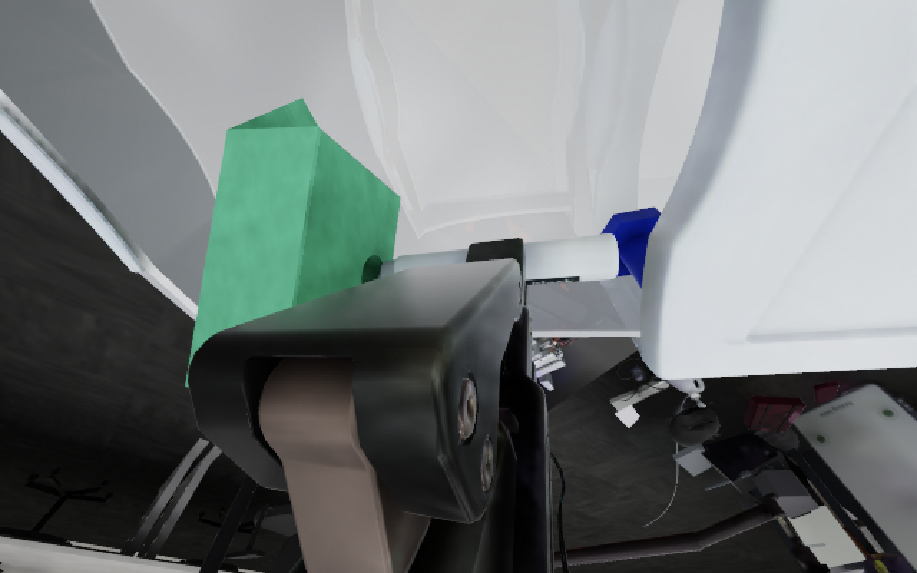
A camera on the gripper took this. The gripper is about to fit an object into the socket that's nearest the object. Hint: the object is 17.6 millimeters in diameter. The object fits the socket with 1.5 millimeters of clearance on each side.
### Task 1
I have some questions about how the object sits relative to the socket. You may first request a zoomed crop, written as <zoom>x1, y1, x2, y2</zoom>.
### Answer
<zoom>290, 200, 440, 350</zoom>
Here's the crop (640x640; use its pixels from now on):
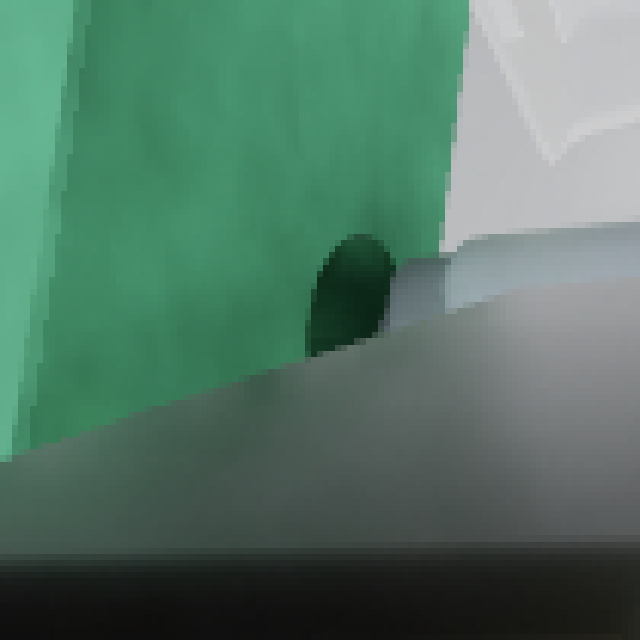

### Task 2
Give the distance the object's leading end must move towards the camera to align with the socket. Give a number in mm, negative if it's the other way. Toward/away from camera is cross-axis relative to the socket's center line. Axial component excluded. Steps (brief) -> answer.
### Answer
Leading end at (381, 327), socket at (358, 328)
Gap along the axis ≈ 1.6 mm
Pushed straight in, it lands at (368, 326)
Its miss has a component of 10.6 px farther from the camera
Scale that way ≈ 4.54 px/mm
Offset = 10.6 / 4.54 = 2.3 mm
=> 2.3

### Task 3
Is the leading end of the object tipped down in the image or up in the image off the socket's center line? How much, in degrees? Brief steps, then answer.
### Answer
Leading end at (381, 327)
10 mm back along its center line: (462, 320)
If it were straight, that would be at (464, 335)
The difference has a component of 14.7 px up in the image
At about 9.23 px/mm, that's 14.7 / 9.23 = 1.6 mm
Its back end leans asin(1.6 / 10) = 9° that way, so its leading end points down in the image
=> 9 deg down
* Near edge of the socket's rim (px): (307, 323)
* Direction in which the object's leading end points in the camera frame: [-0.95, 0.07, 0.29]
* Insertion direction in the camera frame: [-0.96, -0.09, 0.25]
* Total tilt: 10 deg
